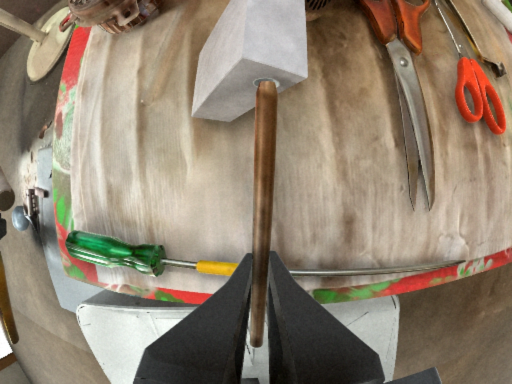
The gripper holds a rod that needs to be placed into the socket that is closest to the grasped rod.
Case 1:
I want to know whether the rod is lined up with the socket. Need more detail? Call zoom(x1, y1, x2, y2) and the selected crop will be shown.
zoom(190, 20, 330, 160)
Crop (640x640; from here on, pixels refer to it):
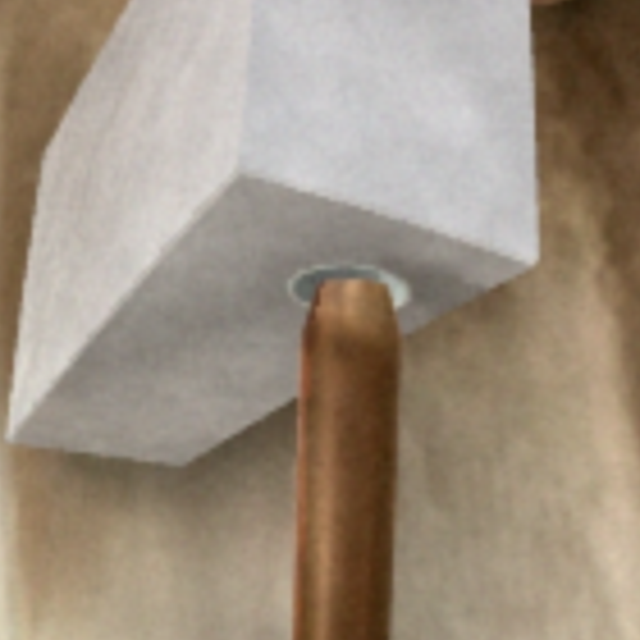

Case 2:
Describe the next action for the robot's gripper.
Swing the rod's rear end 17° to the near side, pivoting on its leading end. Move the rod 7.8 mm to the far side. Then slide it straight in.

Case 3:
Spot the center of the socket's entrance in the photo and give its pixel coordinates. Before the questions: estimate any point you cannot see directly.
(349, 290)

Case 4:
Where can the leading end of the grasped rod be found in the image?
(352, 284)

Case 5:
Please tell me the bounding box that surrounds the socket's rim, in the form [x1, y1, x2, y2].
[292, 266, 406, 312]

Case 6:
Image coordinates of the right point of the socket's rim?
(406, 294)

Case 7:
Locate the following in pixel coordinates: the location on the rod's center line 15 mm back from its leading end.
(347, 452)

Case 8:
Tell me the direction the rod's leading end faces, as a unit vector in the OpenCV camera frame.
[0.03, -0.95, -0.32]

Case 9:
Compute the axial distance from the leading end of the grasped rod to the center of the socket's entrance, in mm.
3.0

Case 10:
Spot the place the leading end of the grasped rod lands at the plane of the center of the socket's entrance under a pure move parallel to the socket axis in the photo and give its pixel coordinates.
(354, 254)
